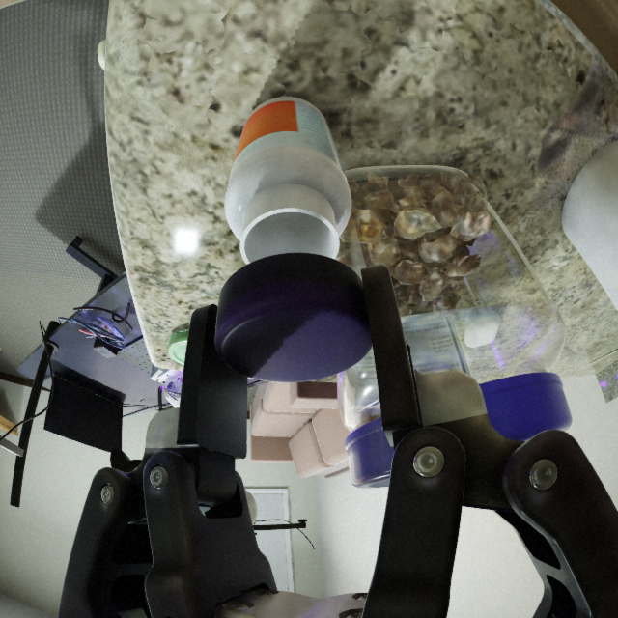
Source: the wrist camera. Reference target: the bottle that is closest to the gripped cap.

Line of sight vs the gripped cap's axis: 53.1°
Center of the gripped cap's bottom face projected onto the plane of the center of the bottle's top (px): (290, 237)
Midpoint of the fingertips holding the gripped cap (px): (294, 303)
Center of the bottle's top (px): (289, 248)
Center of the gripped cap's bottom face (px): (292, 304)
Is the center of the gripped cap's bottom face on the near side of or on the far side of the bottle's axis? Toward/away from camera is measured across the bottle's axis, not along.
Near side
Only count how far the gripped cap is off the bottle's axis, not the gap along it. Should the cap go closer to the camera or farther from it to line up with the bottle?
Farther
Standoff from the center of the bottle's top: 28 mm
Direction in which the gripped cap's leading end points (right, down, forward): [-0.09, -0.81, 0.59]
